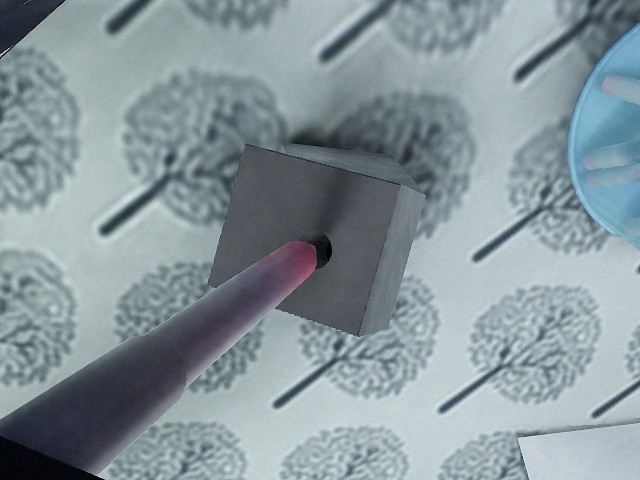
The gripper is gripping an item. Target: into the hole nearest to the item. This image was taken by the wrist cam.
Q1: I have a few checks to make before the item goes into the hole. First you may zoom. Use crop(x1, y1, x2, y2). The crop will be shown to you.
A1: crop(250, 210, 360, 320)
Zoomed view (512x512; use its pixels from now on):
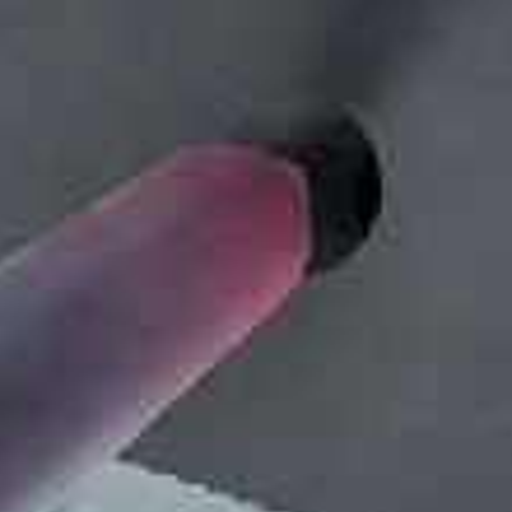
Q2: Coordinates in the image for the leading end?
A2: (289, 181)
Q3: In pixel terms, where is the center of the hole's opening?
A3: (295, 187)
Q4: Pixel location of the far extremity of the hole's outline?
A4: (211, 181)
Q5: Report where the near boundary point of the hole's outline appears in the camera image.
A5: (382, 193)
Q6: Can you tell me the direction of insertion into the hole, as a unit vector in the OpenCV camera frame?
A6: [0.33, 0.04, 0.94]
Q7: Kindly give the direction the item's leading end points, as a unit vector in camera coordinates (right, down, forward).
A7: [0.19, -0.14, 0.97]
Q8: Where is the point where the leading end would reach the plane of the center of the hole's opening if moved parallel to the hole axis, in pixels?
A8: (293, 181)
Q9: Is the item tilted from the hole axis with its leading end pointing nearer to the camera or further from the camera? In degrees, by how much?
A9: 9° further
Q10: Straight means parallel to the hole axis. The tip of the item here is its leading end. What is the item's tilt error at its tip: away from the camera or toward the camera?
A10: The tip is off by 9° away from the camera.
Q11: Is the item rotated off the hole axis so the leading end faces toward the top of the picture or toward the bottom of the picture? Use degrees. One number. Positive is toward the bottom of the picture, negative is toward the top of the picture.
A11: -10
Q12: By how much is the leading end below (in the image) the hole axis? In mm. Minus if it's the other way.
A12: -0.3
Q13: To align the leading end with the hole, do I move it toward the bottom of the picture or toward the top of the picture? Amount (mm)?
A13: 0.3 mm down
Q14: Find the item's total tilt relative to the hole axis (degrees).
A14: 13
